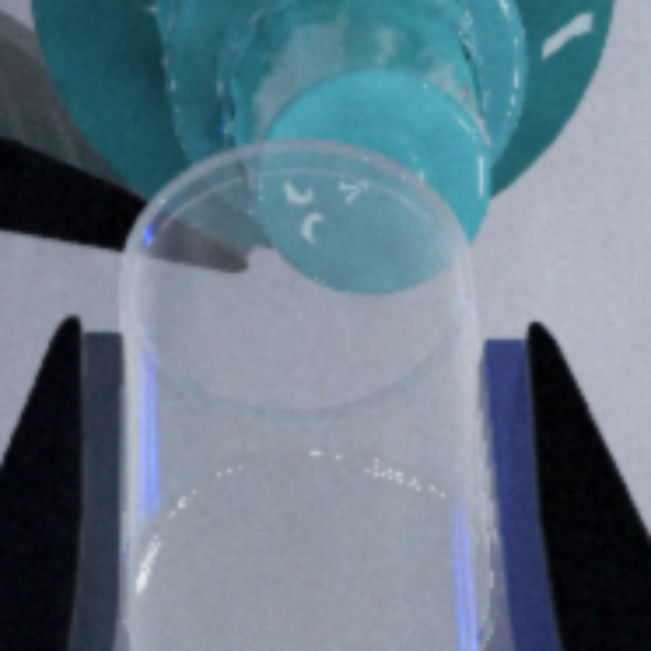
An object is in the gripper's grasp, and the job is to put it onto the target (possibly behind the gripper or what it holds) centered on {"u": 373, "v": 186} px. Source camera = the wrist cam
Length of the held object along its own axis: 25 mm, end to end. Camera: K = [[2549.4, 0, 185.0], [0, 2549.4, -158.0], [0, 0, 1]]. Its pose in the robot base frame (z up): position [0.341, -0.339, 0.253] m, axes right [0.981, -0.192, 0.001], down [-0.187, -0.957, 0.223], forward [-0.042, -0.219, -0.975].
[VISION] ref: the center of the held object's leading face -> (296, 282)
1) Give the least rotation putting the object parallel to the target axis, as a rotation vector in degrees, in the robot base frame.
[-15, 4, 0]
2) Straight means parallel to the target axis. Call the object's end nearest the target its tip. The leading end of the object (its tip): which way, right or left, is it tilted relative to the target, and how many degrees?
Right, 3°
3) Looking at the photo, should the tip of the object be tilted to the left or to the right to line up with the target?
To the left.
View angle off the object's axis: 39°
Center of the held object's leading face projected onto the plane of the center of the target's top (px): (291, 241)
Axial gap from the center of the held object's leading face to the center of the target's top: 6.3 mm
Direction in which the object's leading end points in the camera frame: [0.01, -0.48, 0.88]
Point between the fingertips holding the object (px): (304, 367)
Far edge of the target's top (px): (390, 298)
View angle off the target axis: 21°
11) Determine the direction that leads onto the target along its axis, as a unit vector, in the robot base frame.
[0.00, 0.00, -1.00]
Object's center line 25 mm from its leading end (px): (310, 600)
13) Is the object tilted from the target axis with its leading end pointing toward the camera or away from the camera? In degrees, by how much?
Toward, 16°
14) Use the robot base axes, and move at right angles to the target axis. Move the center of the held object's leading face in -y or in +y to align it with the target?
+y
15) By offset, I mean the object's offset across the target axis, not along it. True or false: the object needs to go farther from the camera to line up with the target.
False
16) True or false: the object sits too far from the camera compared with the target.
True
